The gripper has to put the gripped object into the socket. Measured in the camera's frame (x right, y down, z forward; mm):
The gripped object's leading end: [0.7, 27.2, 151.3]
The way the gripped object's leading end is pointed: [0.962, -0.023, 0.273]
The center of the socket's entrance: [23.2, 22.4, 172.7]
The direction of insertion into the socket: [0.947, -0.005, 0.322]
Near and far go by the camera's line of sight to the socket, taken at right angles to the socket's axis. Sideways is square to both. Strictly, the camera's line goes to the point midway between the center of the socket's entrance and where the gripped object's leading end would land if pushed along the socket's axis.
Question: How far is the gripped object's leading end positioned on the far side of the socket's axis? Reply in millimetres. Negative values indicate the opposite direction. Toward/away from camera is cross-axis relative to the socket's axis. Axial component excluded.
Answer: -12.1
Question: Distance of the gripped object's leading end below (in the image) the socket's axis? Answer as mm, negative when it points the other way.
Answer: 6.8
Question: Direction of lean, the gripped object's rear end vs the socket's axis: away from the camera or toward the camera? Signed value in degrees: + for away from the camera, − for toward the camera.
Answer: 3
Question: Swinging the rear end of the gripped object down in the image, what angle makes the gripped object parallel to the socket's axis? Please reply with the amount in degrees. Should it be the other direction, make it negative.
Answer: -1
